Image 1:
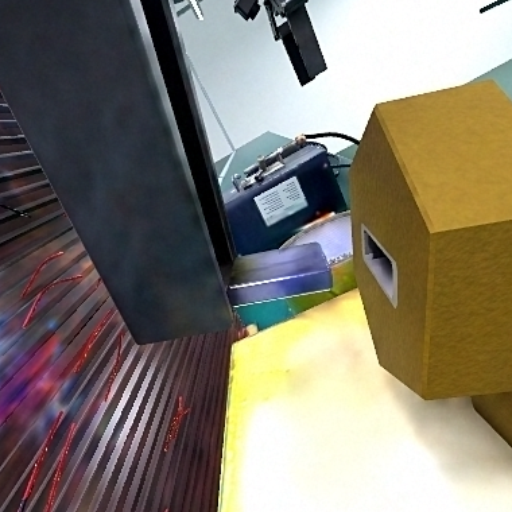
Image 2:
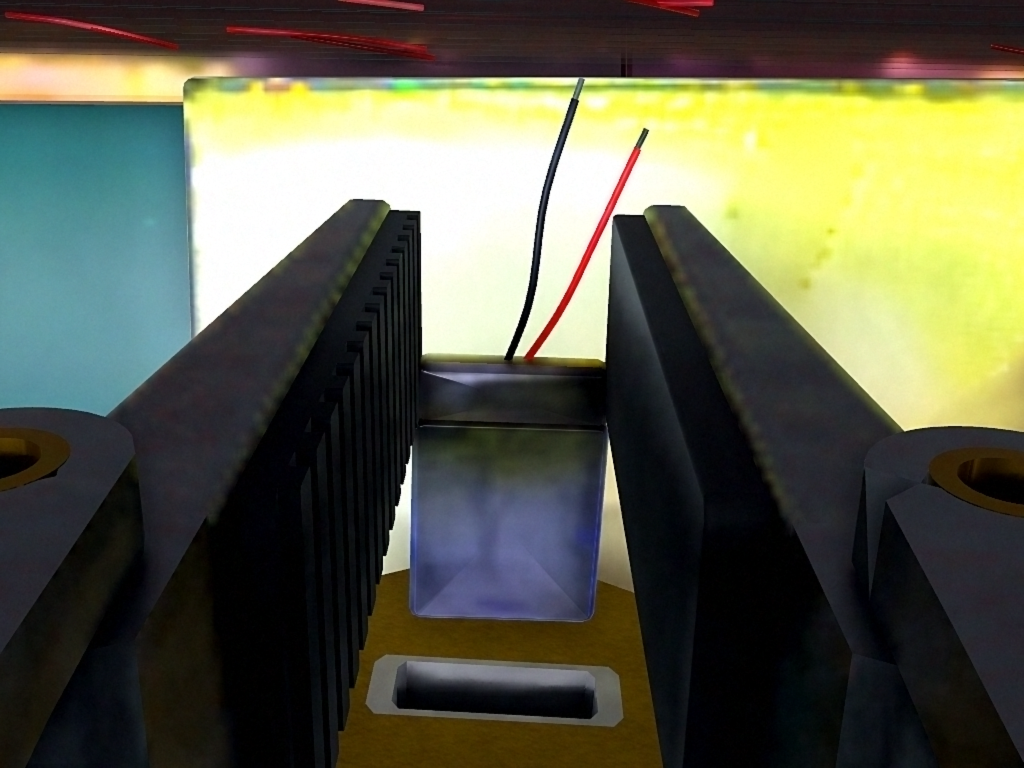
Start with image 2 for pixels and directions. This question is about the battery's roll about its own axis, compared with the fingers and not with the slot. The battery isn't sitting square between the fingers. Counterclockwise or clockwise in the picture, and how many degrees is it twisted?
Counterclockwise, 2.1°

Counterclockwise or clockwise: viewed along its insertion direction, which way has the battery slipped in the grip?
It has slipped counterclockwise in the grip.

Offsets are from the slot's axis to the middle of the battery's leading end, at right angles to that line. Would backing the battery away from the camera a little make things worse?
No

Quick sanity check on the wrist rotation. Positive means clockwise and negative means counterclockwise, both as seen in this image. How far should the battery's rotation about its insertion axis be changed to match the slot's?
2.4°
